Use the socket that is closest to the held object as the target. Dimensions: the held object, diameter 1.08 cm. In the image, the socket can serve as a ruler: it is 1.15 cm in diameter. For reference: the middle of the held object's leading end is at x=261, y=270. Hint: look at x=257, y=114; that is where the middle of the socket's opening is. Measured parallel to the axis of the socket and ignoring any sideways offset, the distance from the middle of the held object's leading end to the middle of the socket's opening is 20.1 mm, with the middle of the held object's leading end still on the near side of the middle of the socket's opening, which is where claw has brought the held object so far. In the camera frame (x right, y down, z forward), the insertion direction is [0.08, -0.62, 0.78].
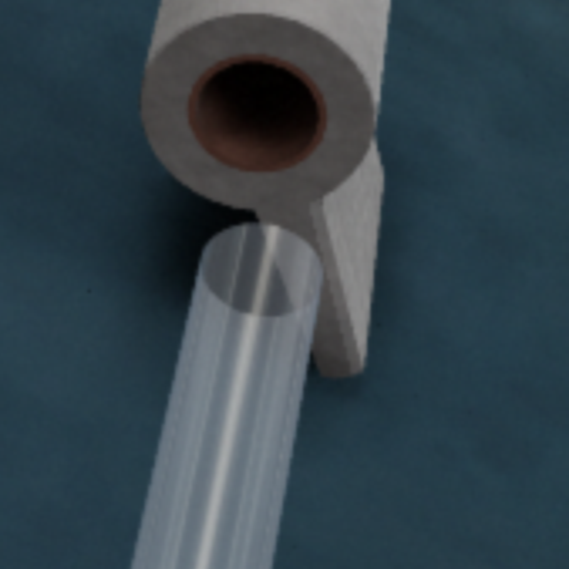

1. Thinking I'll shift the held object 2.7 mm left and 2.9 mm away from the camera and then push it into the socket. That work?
Not yet. That move goes the wrong way. Swing the held object's rear end 5° toward the camera, pivoting on its leading end. Shift the held object 2.7 mm left and 2.9 mm toward the camera. Then guide it straight in.
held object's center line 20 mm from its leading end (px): x=229, y=428
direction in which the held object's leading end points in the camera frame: [0.12, -0.68, 0.72]
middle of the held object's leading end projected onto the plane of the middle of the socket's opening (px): x=281, y=144
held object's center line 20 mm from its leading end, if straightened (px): x=239, y=413
